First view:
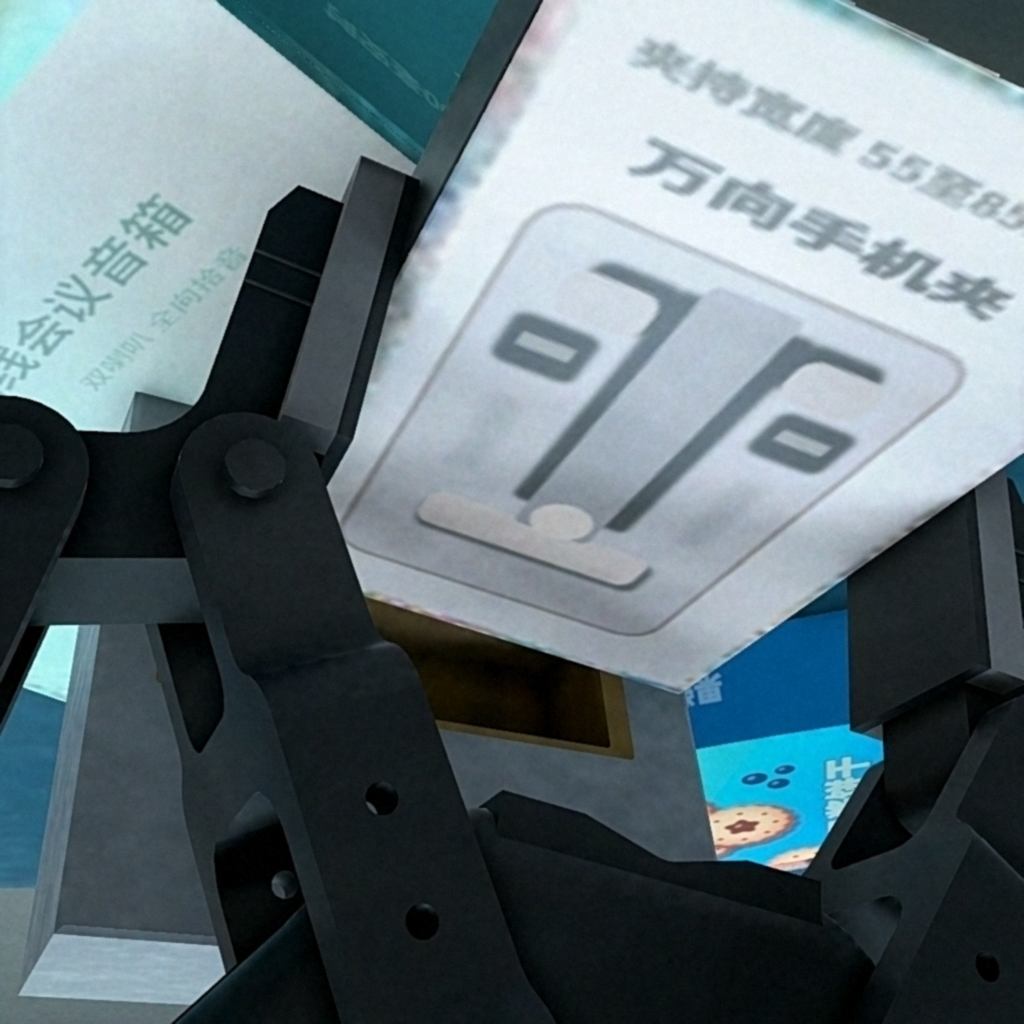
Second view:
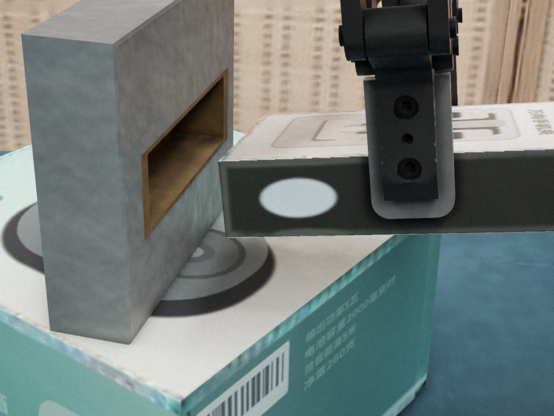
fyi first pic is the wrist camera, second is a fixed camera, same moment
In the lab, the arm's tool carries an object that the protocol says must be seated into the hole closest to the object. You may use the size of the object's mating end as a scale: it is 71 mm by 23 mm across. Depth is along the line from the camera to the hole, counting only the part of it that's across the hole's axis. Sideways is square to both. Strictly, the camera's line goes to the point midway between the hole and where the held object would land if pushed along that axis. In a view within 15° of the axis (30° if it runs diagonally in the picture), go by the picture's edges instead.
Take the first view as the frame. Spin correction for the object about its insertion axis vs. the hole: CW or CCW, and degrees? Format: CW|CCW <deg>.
CCW 9.7
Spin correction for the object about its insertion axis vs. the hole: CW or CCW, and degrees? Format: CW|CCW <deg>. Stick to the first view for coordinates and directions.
CCW 9.7
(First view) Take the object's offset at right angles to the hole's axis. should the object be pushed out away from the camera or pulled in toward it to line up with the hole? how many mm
pulled in toward the camera, 5 mm
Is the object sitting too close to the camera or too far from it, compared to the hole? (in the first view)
Too far
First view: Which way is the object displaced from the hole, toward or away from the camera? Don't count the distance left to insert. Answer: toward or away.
away
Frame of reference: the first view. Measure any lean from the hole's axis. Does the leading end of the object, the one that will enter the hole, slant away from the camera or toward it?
away
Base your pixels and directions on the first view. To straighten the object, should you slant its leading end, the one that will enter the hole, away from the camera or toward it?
toward
